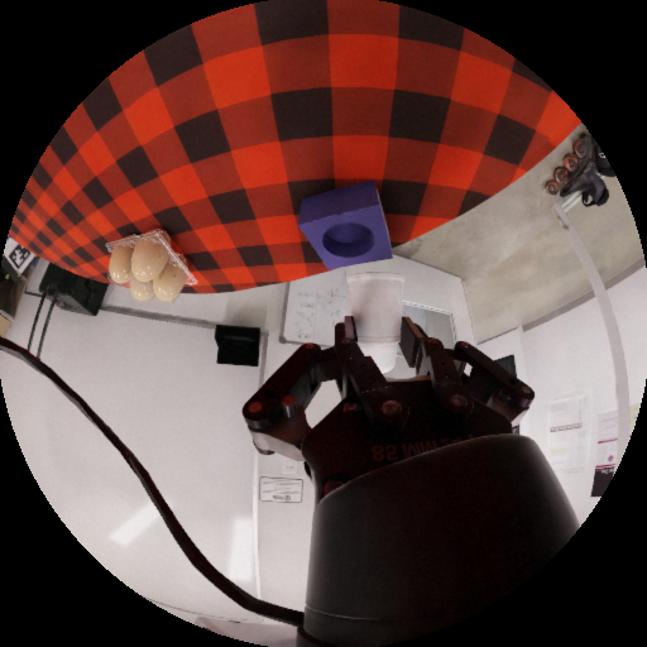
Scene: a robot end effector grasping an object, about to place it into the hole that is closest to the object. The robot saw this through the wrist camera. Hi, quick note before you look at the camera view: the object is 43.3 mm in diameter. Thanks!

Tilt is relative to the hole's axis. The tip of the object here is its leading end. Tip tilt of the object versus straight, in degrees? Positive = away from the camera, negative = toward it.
-24.7°

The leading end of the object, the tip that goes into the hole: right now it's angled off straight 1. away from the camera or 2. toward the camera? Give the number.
2

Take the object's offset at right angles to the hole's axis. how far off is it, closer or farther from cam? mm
closer, 3.6 mm

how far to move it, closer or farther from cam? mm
farther, 3.6 mm

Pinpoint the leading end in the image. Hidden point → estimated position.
(375, 276)

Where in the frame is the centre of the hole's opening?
(348, 241)

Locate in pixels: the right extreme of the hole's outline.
(374, 240)

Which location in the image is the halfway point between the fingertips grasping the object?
(376, 326)

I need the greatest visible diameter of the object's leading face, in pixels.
57 px

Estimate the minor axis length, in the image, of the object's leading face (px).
9 px

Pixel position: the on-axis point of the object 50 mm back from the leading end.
(376, 343)

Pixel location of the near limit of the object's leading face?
(377, 271)

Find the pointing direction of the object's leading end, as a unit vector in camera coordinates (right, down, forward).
[-0.01, -1.00, -0.05]

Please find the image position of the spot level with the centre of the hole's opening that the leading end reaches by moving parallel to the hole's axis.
(372, 237)
